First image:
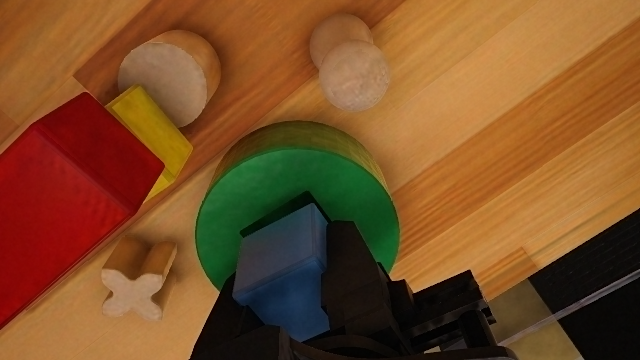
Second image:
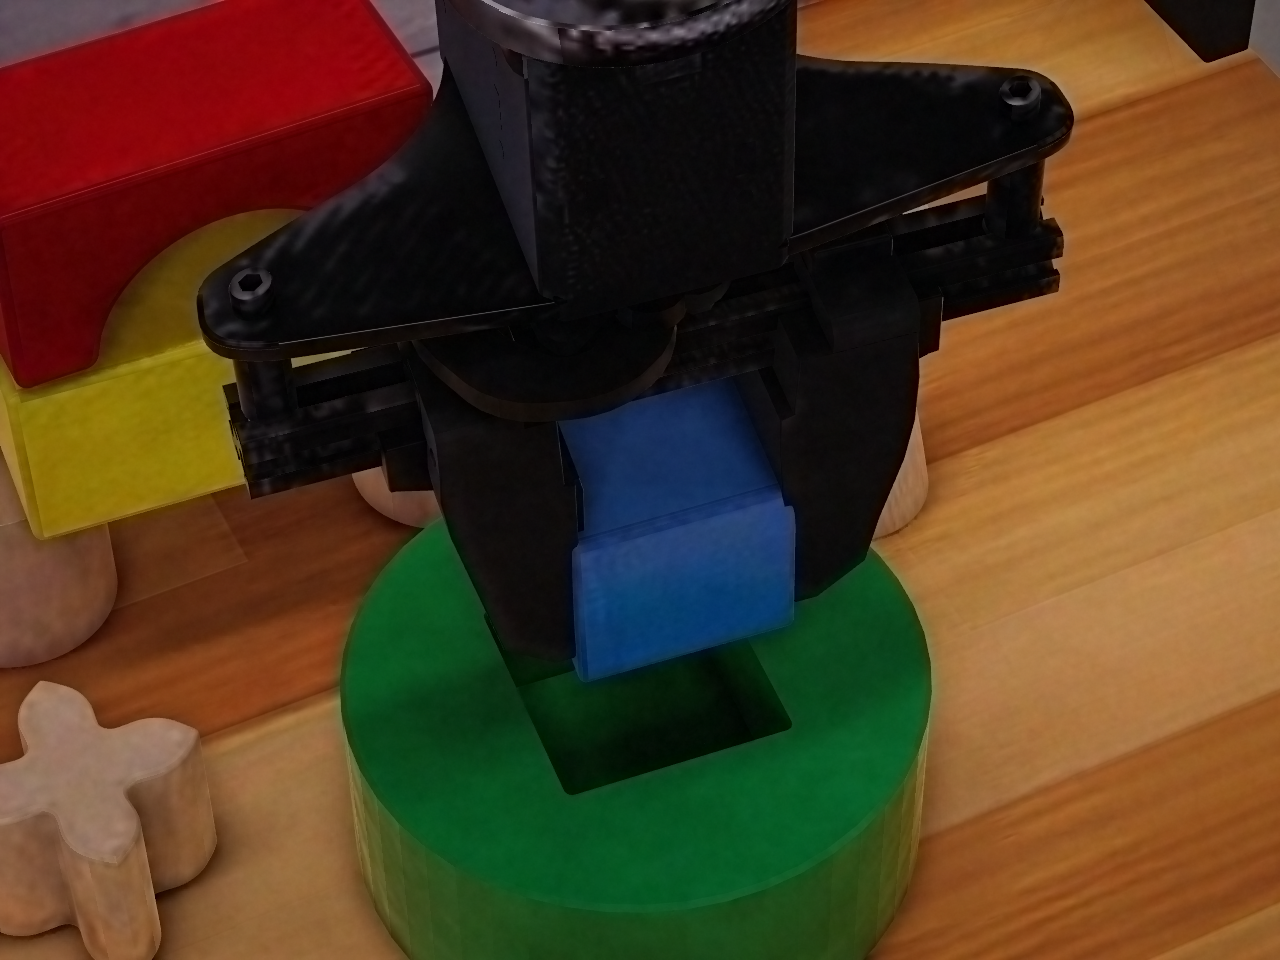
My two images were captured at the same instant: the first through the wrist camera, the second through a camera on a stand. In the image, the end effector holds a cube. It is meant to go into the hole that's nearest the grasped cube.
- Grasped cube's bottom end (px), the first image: (300, 250)
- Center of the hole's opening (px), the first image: (298, 243)
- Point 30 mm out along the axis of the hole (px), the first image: (297, 292)
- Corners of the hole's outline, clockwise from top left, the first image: (238, 231), (307, 189), (356, 254), (289, 291)
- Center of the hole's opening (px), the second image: (635, 669)
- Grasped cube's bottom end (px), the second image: (651, 565)
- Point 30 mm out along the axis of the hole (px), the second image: (633, 513)
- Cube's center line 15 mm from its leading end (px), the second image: (648, 494)
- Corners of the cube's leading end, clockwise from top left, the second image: (511, 505), (717, 449), (795, 627), (581, 687)
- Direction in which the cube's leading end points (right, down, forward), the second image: [0.03, 0.62, 0.78]
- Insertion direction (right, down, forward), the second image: [0.01, 0.69, 0.72]
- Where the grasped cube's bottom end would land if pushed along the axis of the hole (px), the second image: (652, 637)
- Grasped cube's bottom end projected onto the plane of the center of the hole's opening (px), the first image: (300, 229)
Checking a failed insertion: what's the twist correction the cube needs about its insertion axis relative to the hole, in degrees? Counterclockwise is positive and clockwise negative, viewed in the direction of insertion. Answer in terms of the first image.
3°
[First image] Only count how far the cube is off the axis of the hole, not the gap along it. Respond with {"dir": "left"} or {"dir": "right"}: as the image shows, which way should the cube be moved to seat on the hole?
{"dir": "left"}
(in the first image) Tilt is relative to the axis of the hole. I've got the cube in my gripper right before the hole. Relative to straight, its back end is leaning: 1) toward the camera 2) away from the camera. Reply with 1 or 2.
2
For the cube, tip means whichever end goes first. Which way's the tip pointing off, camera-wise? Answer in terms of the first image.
Toward the camera.
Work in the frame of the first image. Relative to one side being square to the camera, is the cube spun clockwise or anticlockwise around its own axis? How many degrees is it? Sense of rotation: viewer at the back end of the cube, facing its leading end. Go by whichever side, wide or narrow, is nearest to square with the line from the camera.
Anticlockwise, 31°
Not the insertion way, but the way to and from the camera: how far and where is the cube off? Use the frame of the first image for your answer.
5.9 mm too close to the camera
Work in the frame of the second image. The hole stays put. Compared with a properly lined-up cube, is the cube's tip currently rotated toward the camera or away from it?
The tip is rotated 5° away from the camera.
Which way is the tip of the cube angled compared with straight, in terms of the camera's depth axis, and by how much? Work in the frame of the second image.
Away from the camera, 5°
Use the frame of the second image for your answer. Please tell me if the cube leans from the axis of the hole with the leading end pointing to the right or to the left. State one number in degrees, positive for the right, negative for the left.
1
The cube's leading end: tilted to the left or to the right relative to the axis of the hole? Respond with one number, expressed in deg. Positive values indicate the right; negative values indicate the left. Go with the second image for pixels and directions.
1
